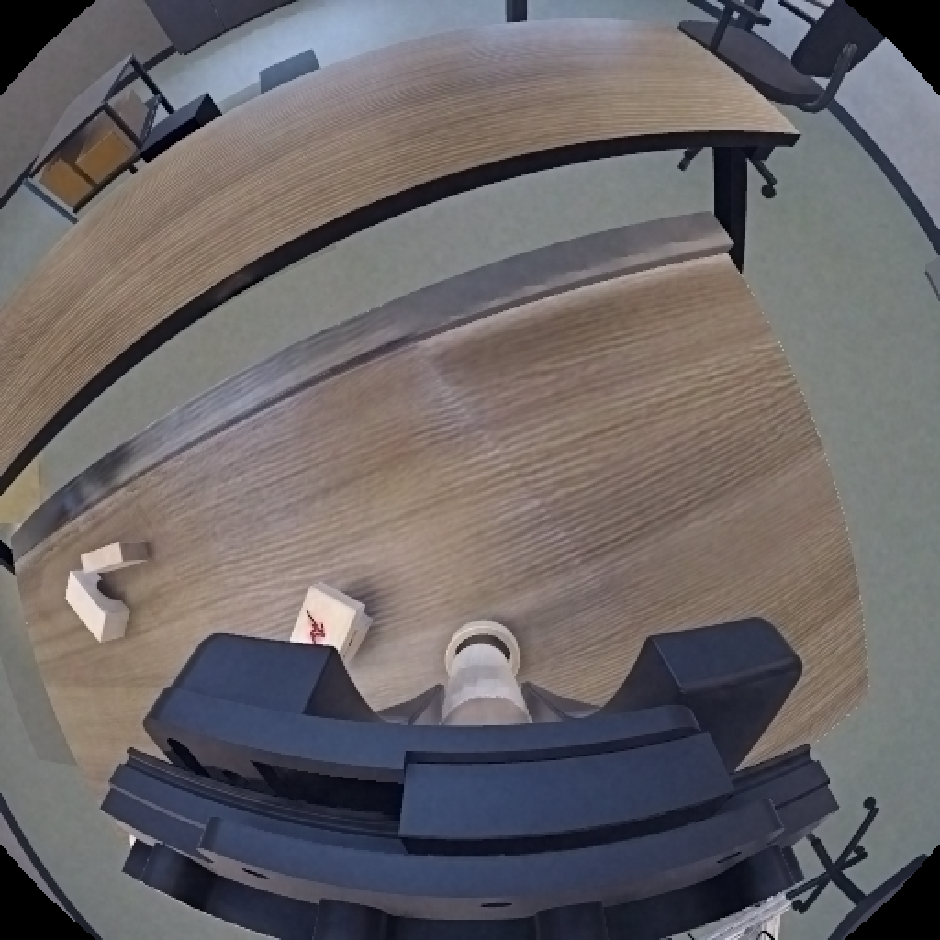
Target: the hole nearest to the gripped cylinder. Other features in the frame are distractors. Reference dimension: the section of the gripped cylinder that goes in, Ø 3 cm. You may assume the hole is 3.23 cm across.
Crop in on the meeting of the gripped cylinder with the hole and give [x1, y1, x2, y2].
[320, 580, 570, 830]
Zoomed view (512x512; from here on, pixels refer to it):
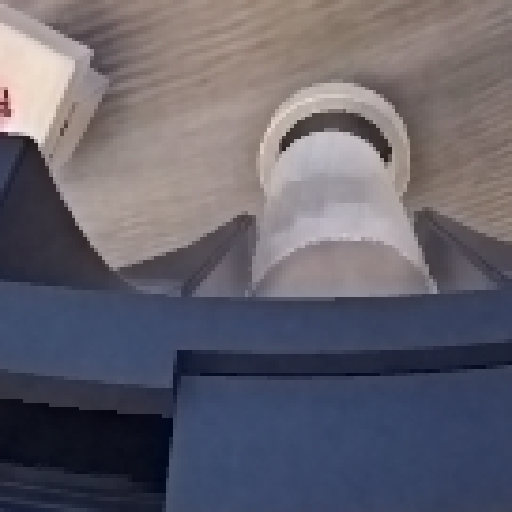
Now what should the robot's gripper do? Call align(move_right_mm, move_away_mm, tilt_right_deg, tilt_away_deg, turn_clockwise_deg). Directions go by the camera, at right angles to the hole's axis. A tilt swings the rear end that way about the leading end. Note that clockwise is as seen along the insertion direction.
align(0.4, 1.6, -2, 7, 0)
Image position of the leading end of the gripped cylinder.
[330, 187]
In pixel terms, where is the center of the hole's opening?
[333, 166]
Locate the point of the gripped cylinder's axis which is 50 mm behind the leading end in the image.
[334, 247]
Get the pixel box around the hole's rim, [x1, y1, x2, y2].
[273, 110, 394, 220]
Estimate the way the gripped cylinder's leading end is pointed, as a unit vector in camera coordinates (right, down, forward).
[0.01, 0.24, 0.97]
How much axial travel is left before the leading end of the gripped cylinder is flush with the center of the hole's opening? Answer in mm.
Hard to tell from this far: roughly 5 to 30 mm. A closer look would settle it.
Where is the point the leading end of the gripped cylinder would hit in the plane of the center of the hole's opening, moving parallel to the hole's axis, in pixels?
[332, 160]
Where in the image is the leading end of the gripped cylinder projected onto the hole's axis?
[331, 193]
